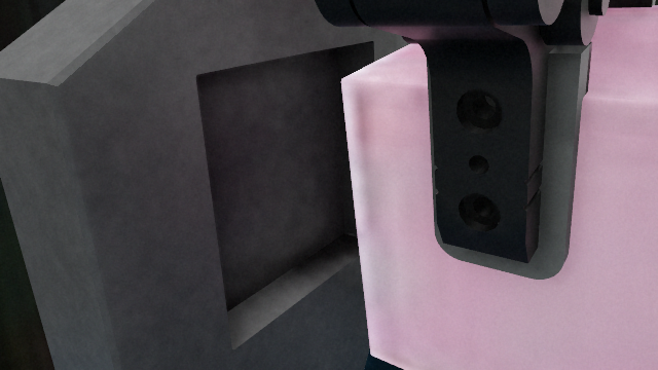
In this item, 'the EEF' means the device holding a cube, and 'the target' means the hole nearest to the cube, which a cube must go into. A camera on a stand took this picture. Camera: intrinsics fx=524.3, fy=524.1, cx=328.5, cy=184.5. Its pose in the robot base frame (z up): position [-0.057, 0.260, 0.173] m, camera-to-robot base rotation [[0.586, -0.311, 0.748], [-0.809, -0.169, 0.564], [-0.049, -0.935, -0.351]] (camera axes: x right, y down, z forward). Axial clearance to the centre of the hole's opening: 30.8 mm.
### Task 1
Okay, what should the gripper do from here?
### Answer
Turn the cube 7.2 degrees clockwise, as seen from its back end. Move the cube 8.6 mm down in the image and 8.0 mm closer to the camera. Then push it straight in.

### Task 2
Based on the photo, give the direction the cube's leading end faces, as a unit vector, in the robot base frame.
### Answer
[0.00, 1.00, 0.01]

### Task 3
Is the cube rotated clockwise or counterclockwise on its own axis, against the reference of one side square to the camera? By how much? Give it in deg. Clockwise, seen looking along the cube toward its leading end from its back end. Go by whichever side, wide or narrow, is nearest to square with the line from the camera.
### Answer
Counterclockwise, 28.2 degrees

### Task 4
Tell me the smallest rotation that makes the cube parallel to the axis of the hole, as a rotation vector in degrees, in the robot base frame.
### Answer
[0, 0, 0]

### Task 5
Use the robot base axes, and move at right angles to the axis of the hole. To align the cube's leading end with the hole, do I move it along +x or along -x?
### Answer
-x

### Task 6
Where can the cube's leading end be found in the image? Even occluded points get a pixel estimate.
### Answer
(428, 169)

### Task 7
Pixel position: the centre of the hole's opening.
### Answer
(310, 180)

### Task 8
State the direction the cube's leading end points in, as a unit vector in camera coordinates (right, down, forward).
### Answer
[-0.81, -0.18, 0.56]

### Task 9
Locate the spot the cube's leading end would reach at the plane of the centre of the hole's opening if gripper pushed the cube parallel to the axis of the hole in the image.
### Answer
(331, 153)

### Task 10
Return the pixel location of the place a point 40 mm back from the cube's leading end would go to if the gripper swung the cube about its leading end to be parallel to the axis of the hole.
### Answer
(597, 197)
